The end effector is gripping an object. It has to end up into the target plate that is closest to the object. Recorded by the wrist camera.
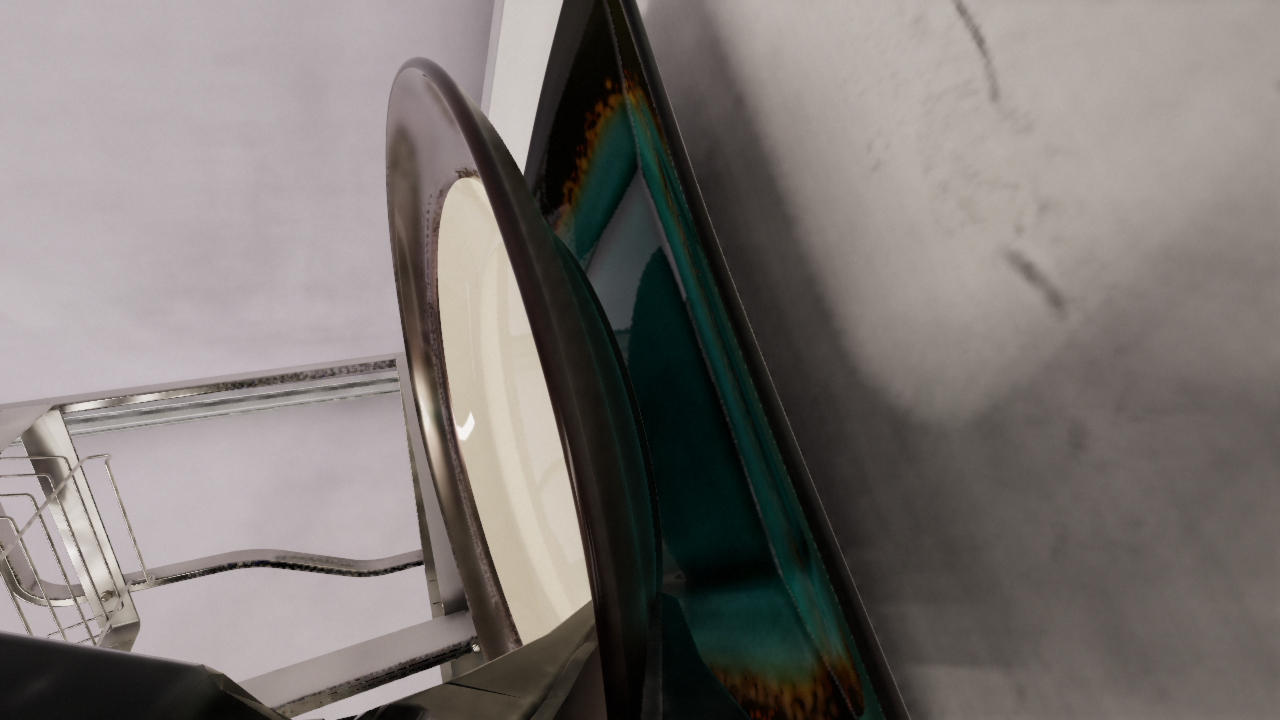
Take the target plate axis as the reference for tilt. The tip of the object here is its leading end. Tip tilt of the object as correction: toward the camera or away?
As correction, the tip should be tilted 2.0° toward the camera.
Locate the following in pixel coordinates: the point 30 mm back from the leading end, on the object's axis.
x=463, y=462
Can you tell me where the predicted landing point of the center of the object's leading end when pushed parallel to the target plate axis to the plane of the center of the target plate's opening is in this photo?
x=592, y=431
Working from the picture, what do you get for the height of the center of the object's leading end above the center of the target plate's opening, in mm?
14.5 mm
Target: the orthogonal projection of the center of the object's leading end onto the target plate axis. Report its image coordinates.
x=554, y=442
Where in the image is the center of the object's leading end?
x=552, y=439
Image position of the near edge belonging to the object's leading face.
x=644, y=419
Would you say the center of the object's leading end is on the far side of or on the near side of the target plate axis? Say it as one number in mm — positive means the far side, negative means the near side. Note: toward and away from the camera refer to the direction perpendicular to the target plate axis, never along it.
2.2
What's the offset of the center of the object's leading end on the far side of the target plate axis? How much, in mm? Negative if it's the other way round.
2.2
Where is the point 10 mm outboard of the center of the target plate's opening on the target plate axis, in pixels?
x=567, y=439
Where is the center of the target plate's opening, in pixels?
x=594, y=434
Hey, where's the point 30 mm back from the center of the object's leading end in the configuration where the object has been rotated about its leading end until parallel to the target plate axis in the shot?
x=461, y=456
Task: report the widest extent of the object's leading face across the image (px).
456 px
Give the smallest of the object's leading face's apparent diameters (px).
139 px
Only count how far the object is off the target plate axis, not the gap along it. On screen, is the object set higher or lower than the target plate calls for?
higher
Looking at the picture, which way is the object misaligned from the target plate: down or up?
Up
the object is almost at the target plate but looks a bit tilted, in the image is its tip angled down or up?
its tip is angled up.
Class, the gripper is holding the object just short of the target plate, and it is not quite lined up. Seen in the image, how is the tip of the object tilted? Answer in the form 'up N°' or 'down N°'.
up 3.7°
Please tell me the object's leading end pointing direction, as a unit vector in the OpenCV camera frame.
[0.87, -0.18, 0.45]
